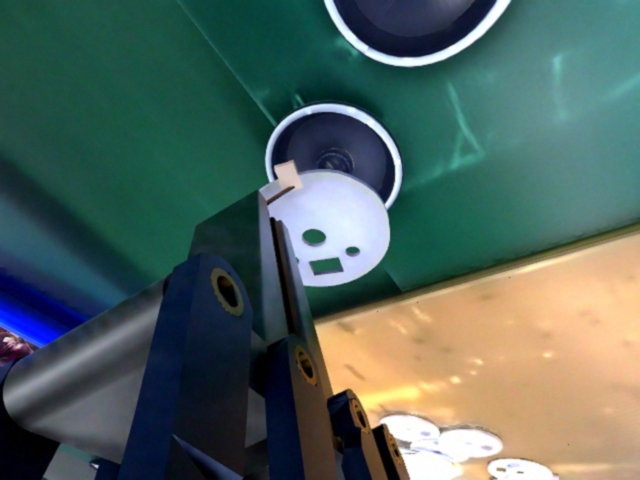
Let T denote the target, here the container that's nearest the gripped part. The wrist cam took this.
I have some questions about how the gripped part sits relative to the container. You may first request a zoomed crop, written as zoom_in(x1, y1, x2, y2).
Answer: zoom_in(170, 10, 500, 340)
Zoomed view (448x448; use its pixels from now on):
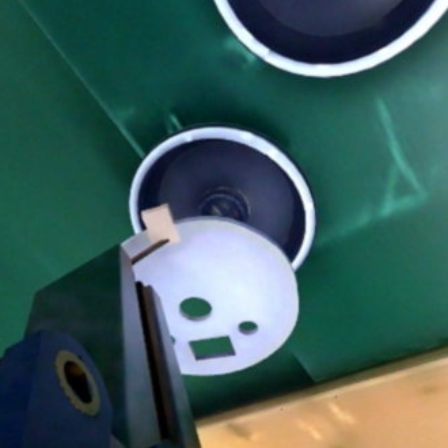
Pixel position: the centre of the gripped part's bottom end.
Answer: (192, 300)
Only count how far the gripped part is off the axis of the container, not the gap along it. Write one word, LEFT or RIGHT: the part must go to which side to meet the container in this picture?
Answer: LEFT
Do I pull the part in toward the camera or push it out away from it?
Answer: Push it out away from the camera, 6 mm.
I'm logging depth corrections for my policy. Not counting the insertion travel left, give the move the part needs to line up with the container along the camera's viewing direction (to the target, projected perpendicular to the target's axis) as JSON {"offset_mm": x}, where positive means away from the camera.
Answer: {"offset_mm": 6}
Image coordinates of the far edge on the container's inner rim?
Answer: (195, 283)
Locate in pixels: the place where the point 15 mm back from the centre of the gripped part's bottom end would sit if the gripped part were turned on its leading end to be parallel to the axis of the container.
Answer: (177, 338)
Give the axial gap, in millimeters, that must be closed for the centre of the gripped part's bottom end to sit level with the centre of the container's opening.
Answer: 51 mm
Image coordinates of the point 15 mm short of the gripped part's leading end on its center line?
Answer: (186, 342)
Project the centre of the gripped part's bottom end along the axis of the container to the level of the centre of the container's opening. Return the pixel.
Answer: (227, 208)
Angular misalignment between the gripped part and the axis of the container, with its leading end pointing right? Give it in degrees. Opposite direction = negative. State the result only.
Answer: -9.0
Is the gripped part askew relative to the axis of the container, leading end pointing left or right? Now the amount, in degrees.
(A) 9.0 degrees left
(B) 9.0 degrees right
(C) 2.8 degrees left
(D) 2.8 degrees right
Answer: A
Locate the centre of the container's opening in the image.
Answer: (219, 222)
